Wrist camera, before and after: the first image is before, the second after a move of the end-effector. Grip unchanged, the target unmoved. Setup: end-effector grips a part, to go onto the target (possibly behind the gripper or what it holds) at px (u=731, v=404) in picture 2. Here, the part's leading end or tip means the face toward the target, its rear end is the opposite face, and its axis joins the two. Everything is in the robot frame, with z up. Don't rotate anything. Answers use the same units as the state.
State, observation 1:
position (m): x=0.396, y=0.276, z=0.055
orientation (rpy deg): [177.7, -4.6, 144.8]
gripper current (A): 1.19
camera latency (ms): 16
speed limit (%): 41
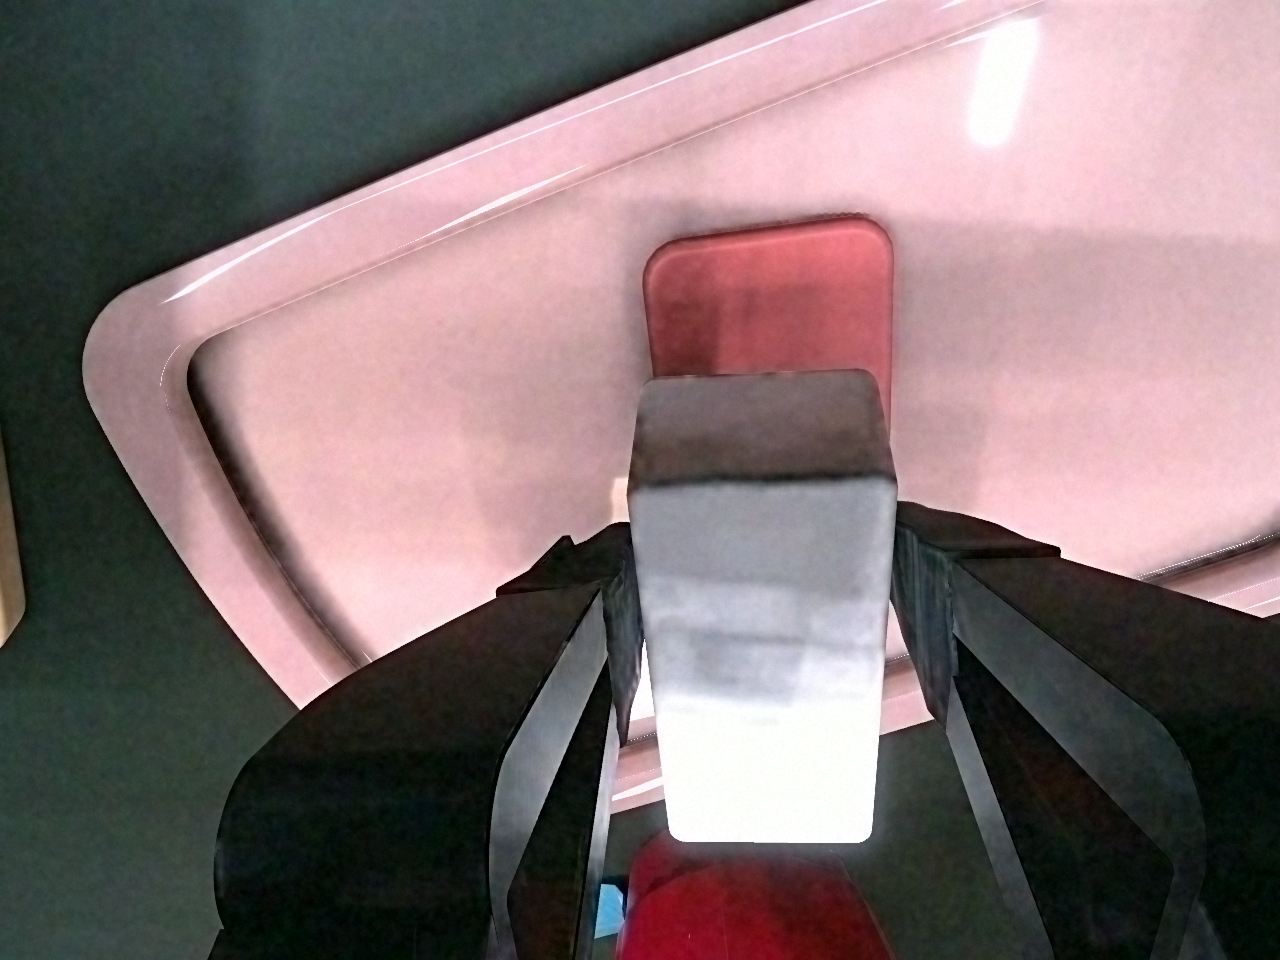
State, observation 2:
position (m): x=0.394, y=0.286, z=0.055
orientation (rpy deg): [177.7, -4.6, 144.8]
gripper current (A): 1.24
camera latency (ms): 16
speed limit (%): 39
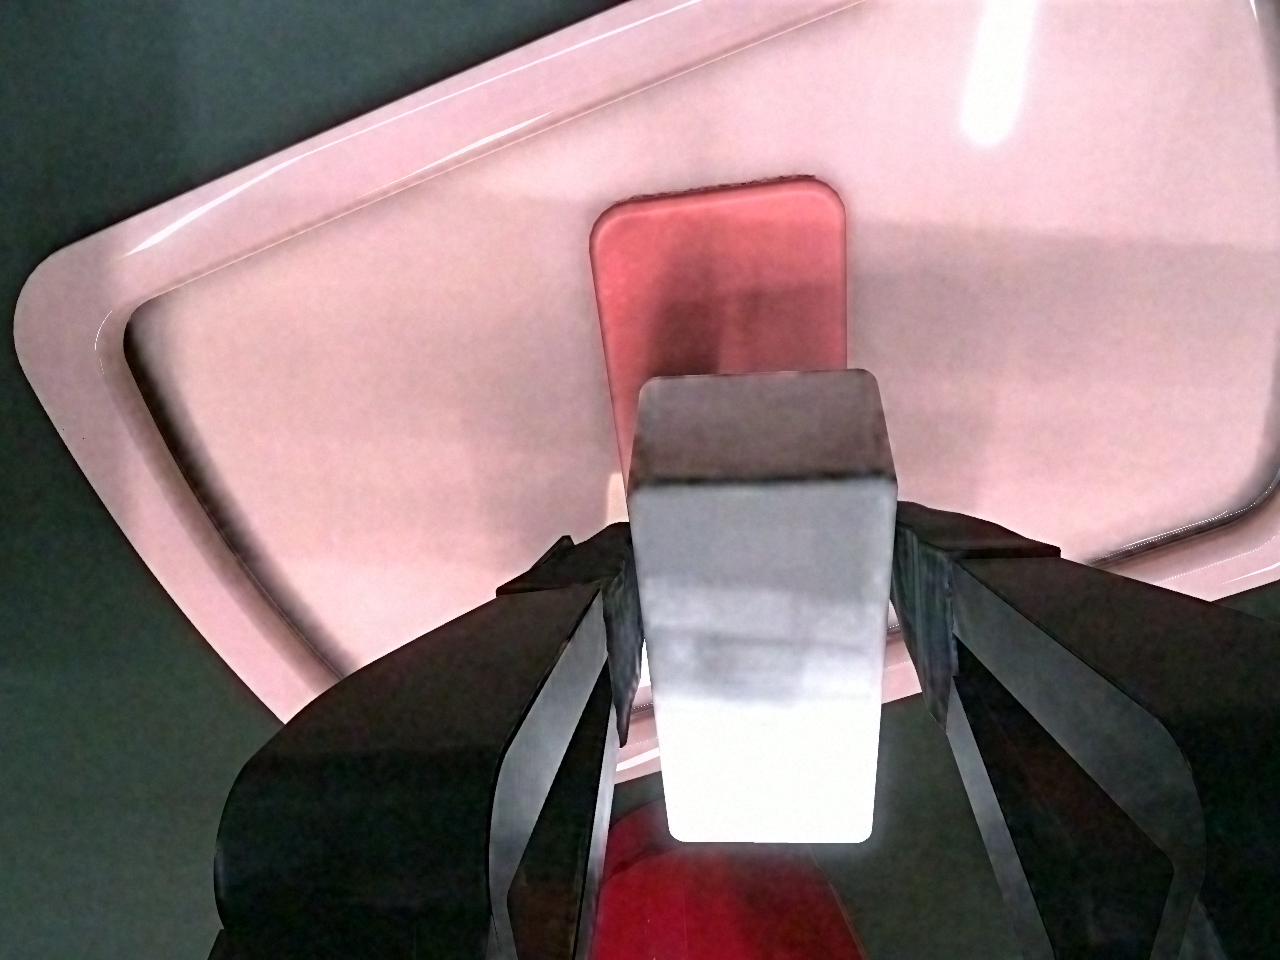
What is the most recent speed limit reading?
39%

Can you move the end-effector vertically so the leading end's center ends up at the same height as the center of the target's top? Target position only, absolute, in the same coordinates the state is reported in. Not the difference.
x=0.394, y=0.286, z=0.018

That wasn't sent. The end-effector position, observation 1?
x=0.396, y=0.276, z=0.055

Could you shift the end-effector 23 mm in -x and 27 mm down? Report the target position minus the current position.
x=-0.023, y=0.000, z=-0.027
